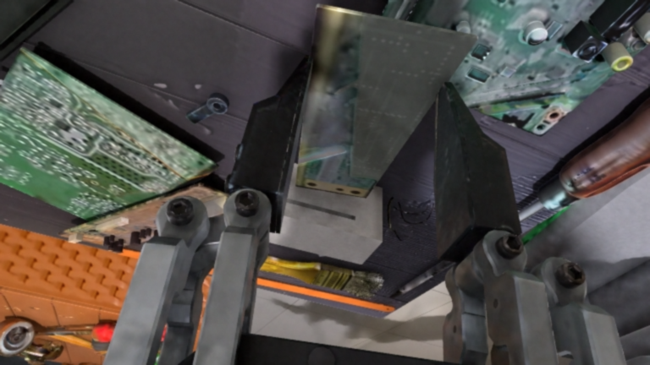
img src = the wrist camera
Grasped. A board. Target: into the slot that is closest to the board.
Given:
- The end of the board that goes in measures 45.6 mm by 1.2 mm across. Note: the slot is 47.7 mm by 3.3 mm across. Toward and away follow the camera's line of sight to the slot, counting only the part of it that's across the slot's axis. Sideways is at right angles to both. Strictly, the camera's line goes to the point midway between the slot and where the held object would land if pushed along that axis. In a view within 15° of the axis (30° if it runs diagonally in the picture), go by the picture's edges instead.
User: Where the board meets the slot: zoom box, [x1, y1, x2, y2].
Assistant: [170, 0, 510, 340]
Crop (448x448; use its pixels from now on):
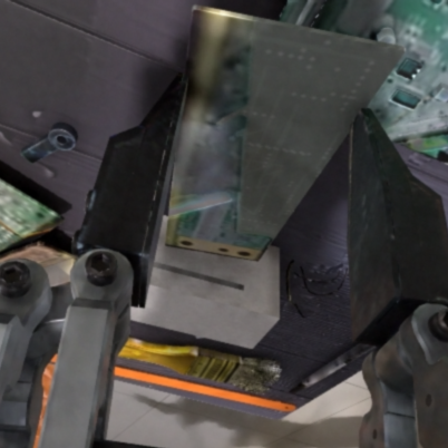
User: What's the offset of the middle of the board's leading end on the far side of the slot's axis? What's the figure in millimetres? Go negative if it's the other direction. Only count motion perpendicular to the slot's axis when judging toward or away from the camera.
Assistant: 4.9
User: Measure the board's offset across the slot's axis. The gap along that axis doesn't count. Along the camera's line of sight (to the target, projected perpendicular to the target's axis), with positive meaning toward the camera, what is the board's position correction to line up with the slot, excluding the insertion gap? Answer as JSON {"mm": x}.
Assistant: {"mm": 4.9}
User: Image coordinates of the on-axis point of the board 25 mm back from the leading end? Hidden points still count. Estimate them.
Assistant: (218, 234)
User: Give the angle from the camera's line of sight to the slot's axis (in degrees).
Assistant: 37°
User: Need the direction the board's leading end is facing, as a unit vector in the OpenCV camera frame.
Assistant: [-0.11, 0.33, 0.94]
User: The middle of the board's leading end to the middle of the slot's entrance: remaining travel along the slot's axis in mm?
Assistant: 14.4 mm
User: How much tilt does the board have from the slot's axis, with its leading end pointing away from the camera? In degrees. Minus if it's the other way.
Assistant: 21
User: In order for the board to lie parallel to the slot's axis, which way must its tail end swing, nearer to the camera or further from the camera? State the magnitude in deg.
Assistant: Further, 21°
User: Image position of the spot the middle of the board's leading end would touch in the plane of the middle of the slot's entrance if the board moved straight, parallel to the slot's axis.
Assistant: (202, 269)
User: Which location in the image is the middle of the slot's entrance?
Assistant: (199, 276)
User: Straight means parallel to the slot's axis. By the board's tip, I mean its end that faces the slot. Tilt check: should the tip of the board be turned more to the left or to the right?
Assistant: left
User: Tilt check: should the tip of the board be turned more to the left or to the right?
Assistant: left
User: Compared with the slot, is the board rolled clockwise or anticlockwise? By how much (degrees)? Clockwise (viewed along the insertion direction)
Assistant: Anticlockwise, 1°
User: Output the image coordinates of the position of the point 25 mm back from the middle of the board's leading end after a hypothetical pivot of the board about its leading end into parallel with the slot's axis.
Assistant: (230, 221)
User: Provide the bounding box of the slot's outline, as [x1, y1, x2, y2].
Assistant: [152, 261, 244, 290]
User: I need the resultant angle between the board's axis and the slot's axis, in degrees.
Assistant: 21°
